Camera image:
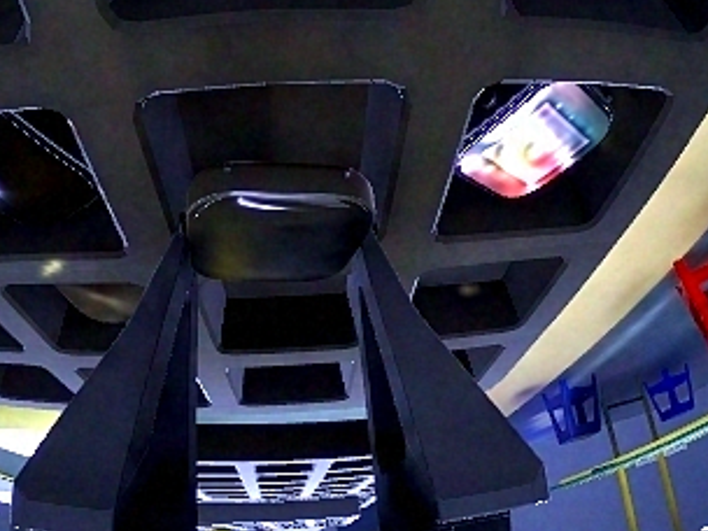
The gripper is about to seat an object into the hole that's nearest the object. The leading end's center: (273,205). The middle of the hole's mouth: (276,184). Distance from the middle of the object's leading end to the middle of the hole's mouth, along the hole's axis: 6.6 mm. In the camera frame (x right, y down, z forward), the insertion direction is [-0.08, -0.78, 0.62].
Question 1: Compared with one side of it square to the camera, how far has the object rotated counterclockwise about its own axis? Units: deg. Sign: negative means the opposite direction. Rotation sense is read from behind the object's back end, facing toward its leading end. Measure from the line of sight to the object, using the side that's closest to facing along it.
-7.6

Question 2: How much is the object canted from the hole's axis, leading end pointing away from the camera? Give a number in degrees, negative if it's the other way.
-10.5

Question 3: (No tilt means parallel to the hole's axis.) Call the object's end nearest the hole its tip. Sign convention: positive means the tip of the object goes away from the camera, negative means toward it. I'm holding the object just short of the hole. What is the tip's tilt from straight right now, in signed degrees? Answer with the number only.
-10.5

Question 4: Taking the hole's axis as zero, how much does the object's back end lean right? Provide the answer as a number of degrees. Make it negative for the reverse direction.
-0.4

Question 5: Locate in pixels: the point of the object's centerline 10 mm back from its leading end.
(274,243)

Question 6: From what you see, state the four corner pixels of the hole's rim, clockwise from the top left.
(126,94), (415,80), (380,247), (180,258)

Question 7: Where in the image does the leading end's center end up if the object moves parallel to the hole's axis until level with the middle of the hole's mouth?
(272,184)

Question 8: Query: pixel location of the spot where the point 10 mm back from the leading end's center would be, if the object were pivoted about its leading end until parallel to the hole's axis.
(274,239)

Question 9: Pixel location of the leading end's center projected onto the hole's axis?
(277,205)

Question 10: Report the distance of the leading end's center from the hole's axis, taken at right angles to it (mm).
1
